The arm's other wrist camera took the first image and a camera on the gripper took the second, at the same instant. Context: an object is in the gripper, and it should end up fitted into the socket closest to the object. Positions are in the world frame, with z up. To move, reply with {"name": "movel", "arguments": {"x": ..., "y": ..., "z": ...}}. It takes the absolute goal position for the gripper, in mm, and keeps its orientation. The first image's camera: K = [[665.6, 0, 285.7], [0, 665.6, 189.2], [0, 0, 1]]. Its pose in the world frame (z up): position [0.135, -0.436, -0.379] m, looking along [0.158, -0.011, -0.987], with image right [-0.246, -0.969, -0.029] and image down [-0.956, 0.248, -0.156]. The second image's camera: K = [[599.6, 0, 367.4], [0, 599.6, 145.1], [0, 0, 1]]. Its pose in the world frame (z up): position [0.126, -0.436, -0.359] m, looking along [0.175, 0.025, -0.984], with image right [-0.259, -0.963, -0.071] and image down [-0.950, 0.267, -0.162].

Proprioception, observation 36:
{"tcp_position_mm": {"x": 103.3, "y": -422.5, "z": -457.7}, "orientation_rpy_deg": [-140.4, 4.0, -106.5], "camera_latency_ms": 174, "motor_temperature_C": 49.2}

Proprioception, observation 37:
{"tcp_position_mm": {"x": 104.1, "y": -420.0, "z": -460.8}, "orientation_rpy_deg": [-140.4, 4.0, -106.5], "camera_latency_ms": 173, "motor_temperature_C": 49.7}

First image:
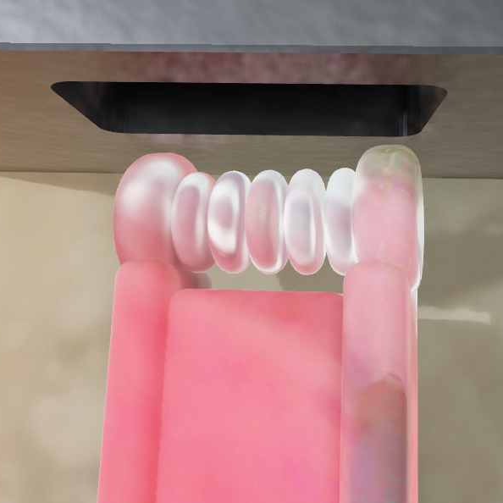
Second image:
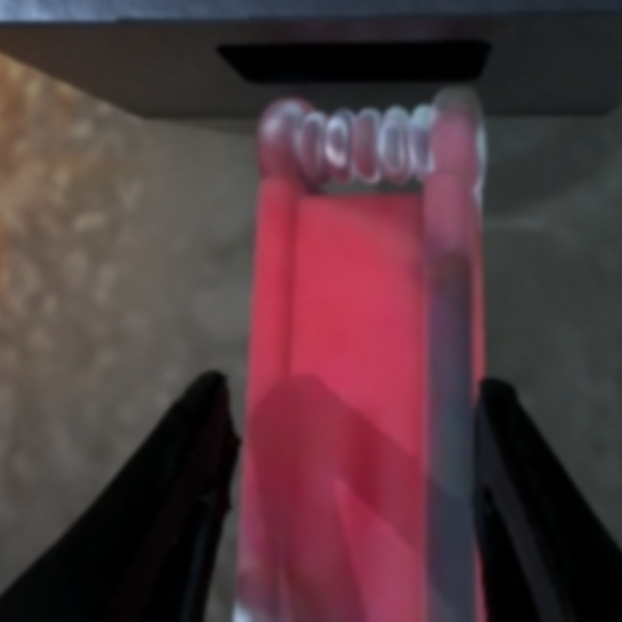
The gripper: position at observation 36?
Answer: {"x": 103.3, "y": -422.5, "z": -457.7}
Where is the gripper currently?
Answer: {"x": 104.1, "y": -420.0, "z": -460.8}
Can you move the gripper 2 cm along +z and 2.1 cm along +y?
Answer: {"name": "movel", "arguments": {"x": 104.1, "y": -399.0, "z": -440.8}}
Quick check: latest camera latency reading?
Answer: 173 ms
